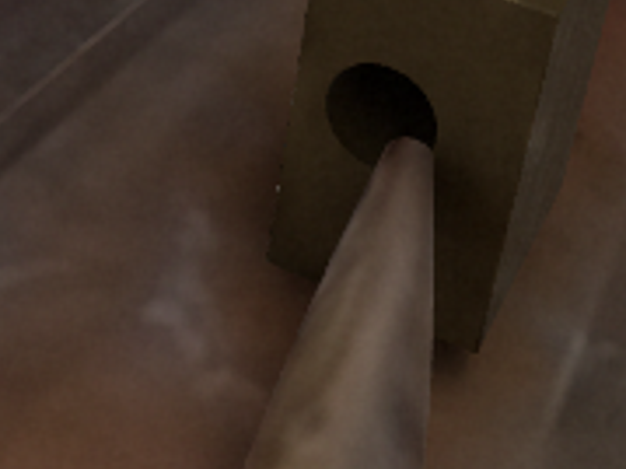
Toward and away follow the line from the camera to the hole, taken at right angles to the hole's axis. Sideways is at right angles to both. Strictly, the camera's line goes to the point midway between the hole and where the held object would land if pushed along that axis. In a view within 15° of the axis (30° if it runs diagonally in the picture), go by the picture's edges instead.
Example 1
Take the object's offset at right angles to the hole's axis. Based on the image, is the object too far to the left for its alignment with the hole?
No
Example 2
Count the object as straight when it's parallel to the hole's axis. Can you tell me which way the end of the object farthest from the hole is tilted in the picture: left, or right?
Right
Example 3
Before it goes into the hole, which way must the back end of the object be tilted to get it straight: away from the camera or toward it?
The back end must be tilted 4.0° toward the camera.
